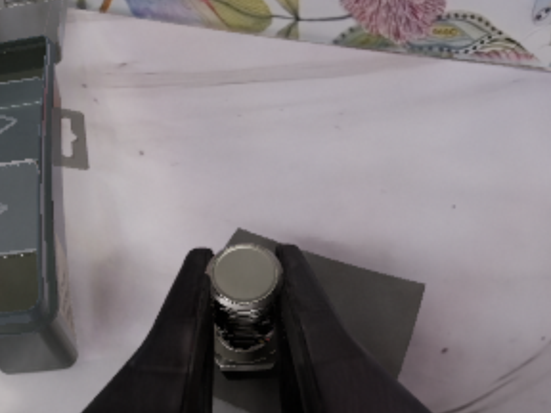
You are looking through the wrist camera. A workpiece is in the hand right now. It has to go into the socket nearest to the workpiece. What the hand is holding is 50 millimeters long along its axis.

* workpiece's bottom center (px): (244, 333)
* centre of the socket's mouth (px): (253, 339)
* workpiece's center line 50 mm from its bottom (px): (244, 273)
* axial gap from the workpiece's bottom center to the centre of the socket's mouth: 4.3 mm
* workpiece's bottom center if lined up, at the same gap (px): (253, 333)
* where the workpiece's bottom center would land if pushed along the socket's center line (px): (244, 339)
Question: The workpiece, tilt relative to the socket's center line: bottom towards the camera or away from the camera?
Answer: away
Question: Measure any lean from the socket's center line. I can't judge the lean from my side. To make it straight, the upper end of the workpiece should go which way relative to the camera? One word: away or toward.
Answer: away
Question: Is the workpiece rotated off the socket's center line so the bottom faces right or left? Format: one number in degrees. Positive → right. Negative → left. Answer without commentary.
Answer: -1
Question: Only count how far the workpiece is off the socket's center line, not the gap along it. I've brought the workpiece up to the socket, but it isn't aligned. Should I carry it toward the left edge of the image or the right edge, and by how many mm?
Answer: The right edge, 2.4 mm
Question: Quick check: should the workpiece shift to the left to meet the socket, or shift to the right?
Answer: It should shift to the right.
